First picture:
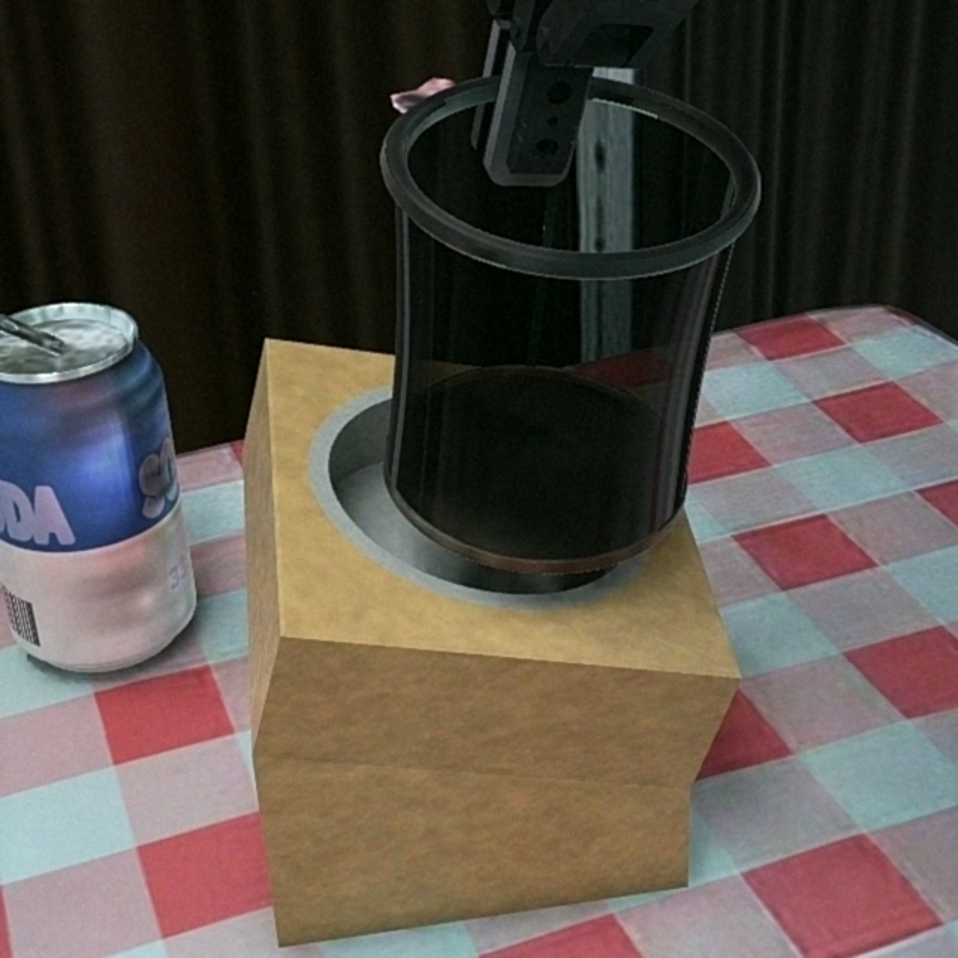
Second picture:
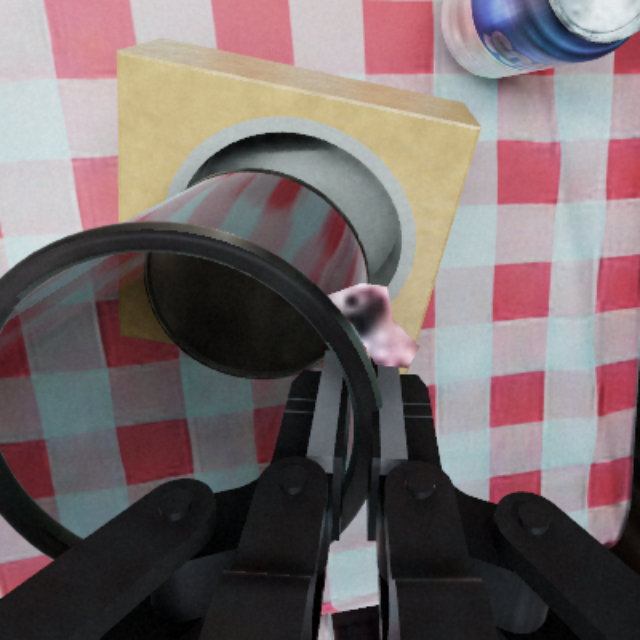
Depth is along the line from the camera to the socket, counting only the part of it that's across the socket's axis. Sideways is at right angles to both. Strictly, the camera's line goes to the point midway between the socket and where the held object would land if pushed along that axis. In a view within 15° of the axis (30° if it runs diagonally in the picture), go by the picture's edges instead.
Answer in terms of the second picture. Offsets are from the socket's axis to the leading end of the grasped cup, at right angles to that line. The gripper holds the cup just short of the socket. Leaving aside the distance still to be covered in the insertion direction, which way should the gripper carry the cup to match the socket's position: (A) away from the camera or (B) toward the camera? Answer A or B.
B

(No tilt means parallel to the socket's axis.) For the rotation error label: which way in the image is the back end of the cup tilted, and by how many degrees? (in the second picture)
Left, 4°

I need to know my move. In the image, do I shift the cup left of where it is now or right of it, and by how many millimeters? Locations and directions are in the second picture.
Right of it, 6.9 mm

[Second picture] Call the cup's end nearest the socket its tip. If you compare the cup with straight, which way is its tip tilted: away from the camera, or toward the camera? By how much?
Away from the camera, 10 degrees

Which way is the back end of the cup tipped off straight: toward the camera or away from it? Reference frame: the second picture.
The back end is tipped toward the camera.

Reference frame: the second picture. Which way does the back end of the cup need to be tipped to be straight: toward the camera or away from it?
The back end needs to be tipped away from the camera.
